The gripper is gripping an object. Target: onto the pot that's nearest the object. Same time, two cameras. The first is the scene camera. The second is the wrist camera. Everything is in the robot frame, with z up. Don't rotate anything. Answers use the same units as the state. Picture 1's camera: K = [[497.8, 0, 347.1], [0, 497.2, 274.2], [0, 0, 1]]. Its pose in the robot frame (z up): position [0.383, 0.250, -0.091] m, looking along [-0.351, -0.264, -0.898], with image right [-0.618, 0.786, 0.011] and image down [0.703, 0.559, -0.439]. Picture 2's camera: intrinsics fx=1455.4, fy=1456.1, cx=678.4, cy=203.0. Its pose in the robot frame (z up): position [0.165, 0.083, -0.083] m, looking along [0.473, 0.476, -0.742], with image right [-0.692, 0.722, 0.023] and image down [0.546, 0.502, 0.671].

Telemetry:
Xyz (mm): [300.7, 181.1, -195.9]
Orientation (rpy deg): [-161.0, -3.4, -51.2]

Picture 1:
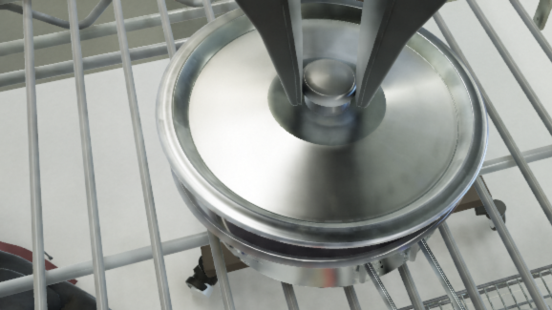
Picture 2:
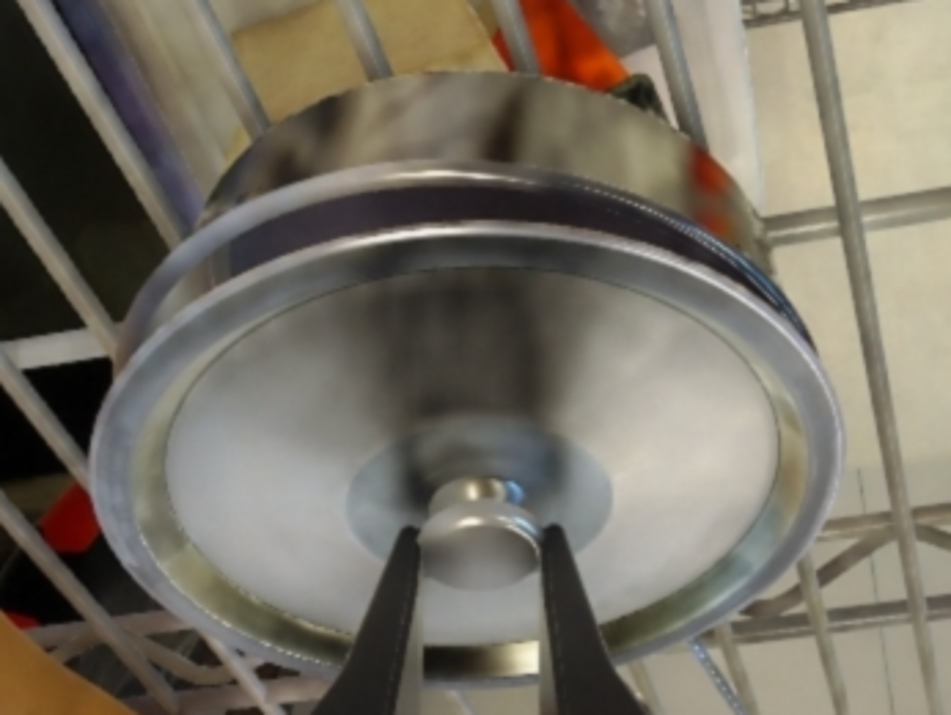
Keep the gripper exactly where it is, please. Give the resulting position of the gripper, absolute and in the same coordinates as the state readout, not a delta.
[300.7, 181.1, -195.9]
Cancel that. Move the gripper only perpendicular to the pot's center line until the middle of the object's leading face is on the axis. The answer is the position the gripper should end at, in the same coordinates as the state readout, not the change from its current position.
[301.7, 180.5, -195.9]
